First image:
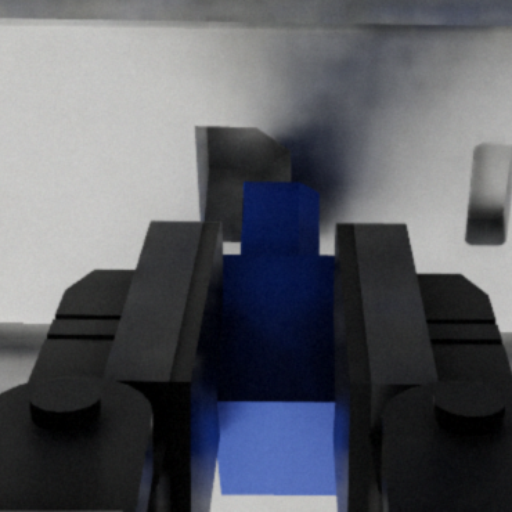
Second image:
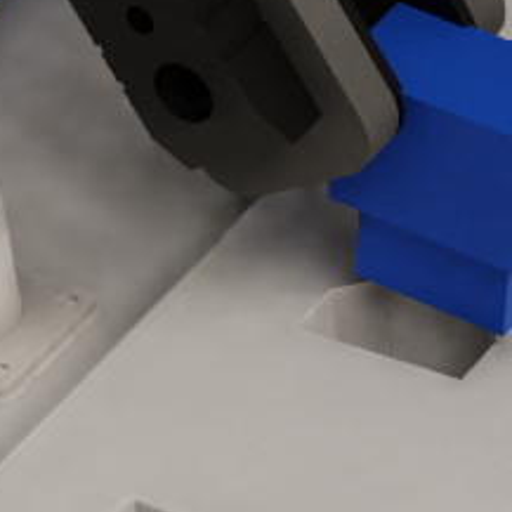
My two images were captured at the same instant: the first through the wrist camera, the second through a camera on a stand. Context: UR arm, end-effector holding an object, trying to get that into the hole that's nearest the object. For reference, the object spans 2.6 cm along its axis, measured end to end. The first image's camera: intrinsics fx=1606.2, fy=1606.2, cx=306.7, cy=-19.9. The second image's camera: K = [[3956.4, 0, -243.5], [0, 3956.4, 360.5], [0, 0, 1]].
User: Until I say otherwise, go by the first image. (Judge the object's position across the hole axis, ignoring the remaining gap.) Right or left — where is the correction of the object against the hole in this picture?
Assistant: Left

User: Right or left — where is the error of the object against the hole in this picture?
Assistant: Right

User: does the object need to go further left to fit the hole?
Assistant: yes

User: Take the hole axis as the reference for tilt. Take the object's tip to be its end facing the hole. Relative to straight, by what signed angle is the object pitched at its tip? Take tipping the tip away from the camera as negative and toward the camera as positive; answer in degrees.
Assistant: +8°

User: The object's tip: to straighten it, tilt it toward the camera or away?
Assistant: Away, by 8°.

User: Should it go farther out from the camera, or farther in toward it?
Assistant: Farther in toward the camera, 2.6 mm.

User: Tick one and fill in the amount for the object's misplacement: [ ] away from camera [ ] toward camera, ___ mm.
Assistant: Away from camera, 2.6 mm

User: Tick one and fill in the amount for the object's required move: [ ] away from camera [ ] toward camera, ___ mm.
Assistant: Toward camera, 2.6 mm
